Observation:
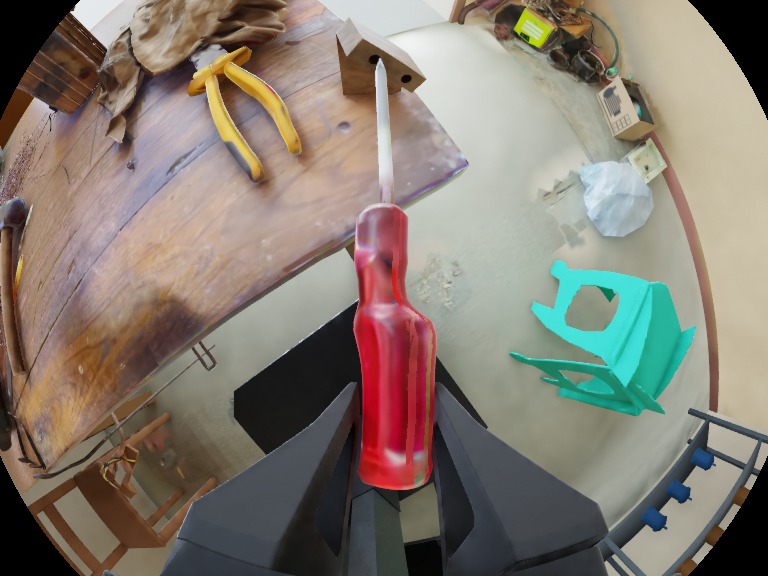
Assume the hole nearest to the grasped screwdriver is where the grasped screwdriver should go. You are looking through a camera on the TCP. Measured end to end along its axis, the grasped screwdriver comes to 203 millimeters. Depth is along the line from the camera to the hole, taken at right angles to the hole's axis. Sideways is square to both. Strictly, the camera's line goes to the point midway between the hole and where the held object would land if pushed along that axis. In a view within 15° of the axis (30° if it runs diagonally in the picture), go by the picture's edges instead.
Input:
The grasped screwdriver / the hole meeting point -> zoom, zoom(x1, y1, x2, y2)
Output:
zoom(330, 30, 430, 130)
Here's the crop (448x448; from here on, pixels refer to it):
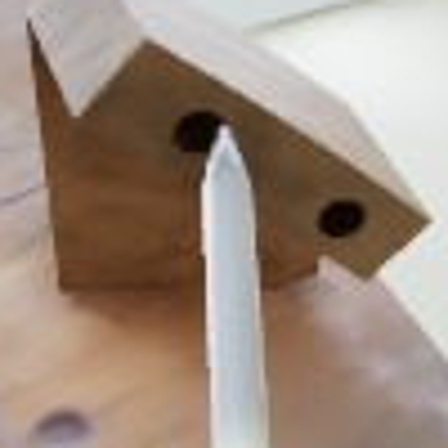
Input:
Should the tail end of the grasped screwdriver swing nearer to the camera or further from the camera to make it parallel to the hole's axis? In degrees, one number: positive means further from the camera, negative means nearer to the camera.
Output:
-1
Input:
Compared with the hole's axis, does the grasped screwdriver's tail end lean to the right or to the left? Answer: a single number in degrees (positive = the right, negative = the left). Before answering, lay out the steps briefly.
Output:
Leading end at [224, 132]
50 mm back along its center line: [229, 410]
If it were straight, that would be at [354, 361]
The difference has a component of 133.6 px to the left
At about 9.87 px/mm, that's 133.6 / 9.87 = 13.5 mm
Its tail end leans asin(13.5 / 50) = 16° that way, so its leading end points to the right
Answer: -16
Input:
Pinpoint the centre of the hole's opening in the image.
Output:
[199, 132]
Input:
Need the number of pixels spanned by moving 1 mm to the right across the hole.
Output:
8.0
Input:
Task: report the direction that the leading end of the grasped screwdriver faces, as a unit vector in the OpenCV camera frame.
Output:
[-0.02, -0.99, 0.15]
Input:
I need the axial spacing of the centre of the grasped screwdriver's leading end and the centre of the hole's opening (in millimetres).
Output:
1.8
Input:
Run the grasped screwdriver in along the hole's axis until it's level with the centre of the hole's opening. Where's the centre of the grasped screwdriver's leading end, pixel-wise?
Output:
[220, 126]
